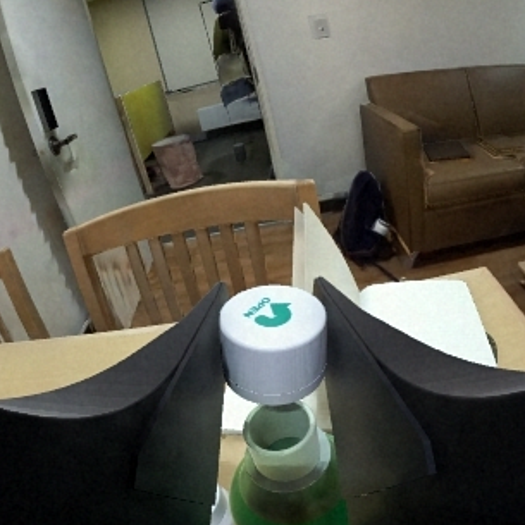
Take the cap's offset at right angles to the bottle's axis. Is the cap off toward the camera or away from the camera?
away from the camera
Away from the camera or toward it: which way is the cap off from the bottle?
away
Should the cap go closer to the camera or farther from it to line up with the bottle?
Closer
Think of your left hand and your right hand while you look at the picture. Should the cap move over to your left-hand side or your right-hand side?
It should move over to the left-hand side.
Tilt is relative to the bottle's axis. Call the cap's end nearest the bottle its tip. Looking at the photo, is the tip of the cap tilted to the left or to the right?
To the left.
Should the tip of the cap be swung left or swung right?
It should be swung right.
